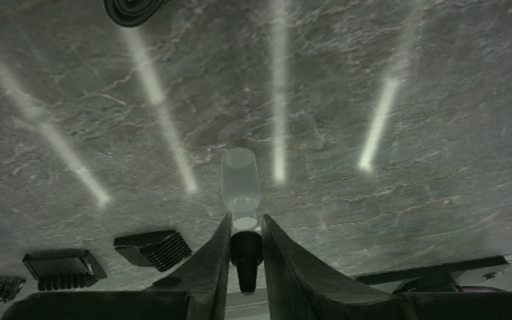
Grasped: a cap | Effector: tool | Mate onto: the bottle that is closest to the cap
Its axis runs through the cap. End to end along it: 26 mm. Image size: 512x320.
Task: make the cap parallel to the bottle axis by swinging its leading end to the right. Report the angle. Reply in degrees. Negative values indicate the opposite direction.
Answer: -4

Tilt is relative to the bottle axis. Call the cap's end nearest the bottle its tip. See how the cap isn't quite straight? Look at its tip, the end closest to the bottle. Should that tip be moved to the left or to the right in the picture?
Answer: Left

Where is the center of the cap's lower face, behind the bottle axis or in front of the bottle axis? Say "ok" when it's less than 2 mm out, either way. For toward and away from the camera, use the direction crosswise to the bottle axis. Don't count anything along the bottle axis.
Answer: Behind

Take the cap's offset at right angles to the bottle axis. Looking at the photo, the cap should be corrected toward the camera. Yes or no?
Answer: Yes
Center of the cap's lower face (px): (246, 238)
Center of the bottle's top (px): (245, 223)
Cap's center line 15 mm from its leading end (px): (247, 269)
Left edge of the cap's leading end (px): (230, 239)
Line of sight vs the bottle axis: 61°
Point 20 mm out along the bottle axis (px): (249, 264)
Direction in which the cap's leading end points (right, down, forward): [-0.05, -0.74, 0.68]

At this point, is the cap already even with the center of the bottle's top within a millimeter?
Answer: No
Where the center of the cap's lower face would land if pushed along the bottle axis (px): (245, 228)
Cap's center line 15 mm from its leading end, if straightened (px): (249, 269)
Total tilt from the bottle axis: 4°
